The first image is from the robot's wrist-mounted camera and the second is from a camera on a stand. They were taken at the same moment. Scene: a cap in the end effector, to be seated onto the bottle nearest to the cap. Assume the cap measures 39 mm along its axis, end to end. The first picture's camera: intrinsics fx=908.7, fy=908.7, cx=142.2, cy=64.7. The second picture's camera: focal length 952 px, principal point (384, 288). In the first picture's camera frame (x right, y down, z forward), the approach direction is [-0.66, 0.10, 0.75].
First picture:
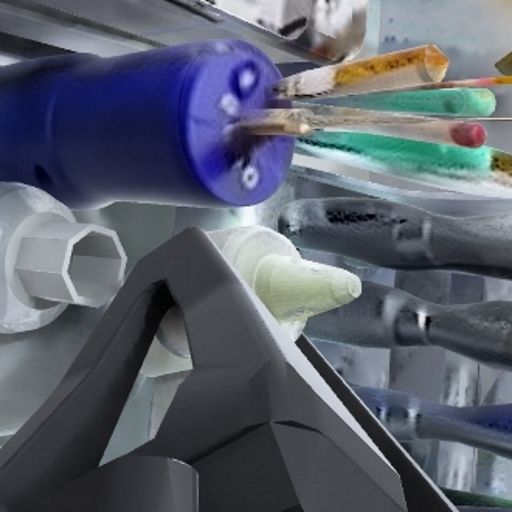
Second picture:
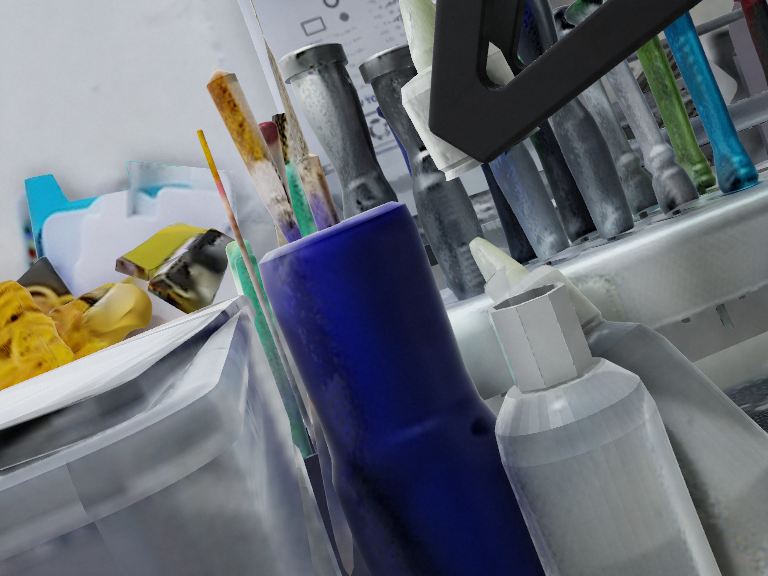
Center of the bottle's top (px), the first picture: (94, 265)
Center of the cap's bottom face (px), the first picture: (187, 296)
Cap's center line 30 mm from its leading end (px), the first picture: (308, 284)
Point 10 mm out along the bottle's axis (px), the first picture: (124, 268)
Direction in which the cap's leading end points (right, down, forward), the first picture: [-0.64, 0.25, 0.72]
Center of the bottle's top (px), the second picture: (525, 296)
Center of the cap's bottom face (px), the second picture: (492, 154)
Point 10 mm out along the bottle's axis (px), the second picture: (508, 253)
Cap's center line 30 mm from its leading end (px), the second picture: (424, 27)
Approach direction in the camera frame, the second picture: [0.36, 0.93, 0.08]
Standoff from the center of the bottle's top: 31.0 mm
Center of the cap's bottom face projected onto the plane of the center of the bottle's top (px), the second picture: (543, 290)
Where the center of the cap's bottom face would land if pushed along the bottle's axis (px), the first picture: (88, 284)

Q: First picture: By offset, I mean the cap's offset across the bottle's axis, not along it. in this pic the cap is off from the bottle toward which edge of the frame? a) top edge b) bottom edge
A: b

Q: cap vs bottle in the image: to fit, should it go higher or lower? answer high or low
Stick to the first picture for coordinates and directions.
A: high

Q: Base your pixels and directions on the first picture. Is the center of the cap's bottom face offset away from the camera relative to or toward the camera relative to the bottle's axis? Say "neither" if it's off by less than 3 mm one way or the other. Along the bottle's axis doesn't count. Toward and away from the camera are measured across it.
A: neither

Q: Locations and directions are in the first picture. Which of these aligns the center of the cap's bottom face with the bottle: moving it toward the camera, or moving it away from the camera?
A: Away

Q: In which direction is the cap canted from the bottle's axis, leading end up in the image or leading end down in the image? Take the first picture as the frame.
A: Down
